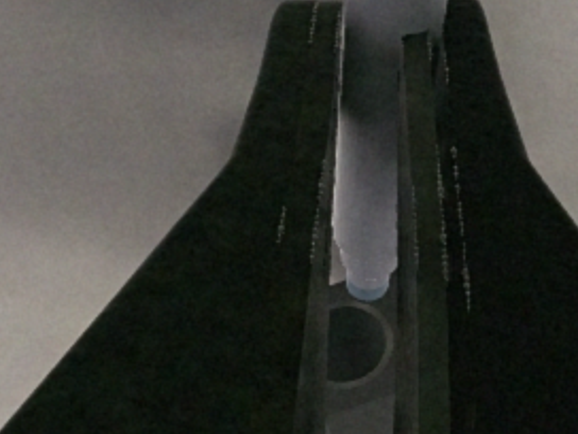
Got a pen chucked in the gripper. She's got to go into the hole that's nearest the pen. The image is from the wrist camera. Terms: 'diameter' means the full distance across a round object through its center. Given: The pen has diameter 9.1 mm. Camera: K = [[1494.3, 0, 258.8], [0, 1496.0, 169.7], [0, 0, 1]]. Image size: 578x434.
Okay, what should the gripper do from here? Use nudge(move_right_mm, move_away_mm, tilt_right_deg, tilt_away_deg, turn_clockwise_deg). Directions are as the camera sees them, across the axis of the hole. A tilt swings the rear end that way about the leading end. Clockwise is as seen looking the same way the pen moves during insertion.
nudge(-4.1, -1.0, -10, 3, 0)
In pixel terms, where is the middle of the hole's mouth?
(344, 343)
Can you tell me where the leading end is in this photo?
(365, 298)
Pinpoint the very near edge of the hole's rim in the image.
(354, 380)
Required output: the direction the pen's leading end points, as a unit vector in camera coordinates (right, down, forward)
[0.01, 0.55, 0.83]
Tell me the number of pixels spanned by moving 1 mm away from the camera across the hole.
7.1
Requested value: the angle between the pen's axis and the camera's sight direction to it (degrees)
29
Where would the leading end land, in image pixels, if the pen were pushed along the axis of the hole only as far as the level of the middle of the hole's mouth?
(373, 327)
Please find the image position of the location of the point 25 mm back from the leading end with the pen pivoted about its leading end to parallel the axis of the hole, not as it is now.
(335, 186)
